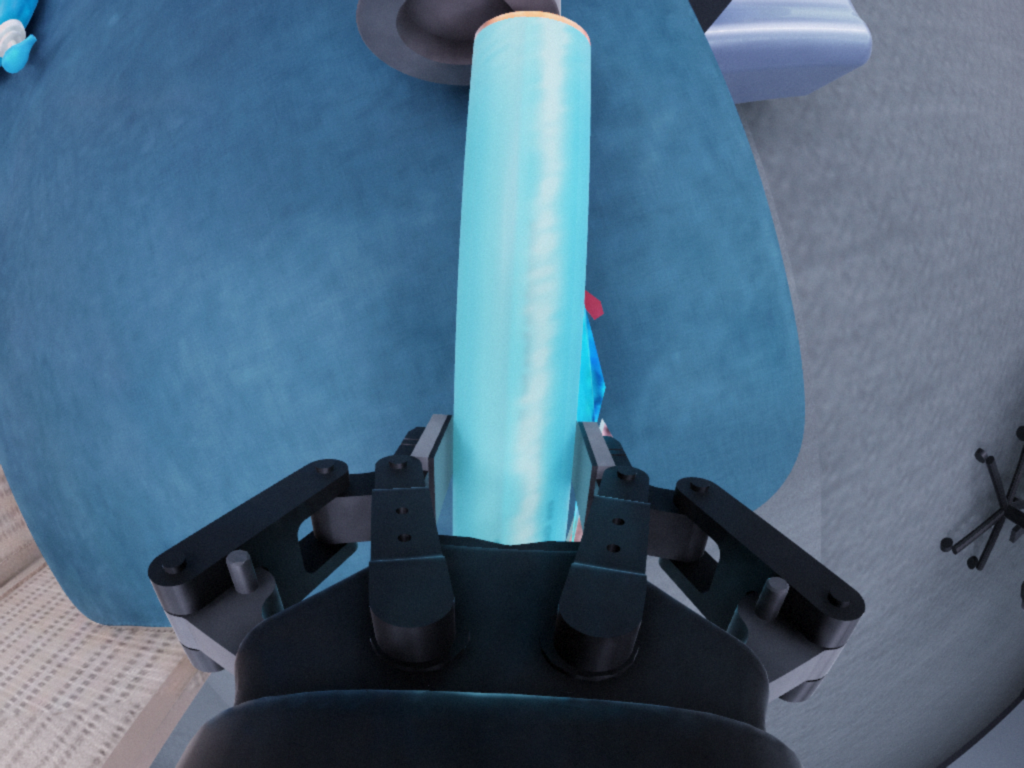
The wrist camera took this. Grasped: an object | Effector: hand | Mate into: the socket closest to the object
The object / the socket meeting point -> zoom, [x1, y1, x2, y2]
[280, 0, 780, 500]
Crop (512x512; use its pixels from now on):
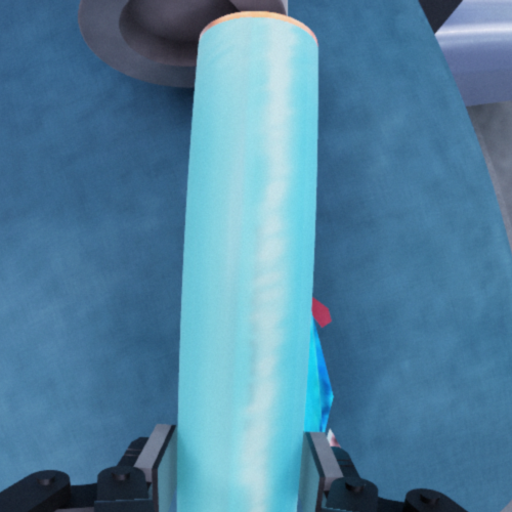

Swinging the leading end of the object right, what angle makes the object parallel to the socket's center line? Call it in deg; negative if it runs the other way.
1.7

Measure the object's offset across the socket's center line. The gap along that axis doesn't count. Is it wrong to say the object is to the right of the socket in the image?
No

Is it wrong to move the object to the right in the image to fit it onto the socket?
Yes

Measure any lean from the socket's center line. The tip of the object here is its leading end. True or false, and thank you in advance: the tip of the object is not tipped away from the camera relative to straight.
True

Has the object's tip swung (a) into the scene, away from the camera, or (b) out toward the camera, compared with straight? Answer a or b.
b
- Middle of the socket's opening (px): [181, 28]
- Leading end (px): [258, 42]
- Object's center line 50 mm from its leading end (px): [252, 166]
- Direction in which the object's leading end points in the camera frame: [0.05, -0.98, -0.17]
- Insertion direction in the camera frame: [0.06, -1.00, 0.03]
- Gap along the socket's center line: 0.68 cm
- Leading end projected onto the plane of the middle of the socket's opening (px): [259, 30]
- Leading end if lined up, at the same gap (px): [178, 40]
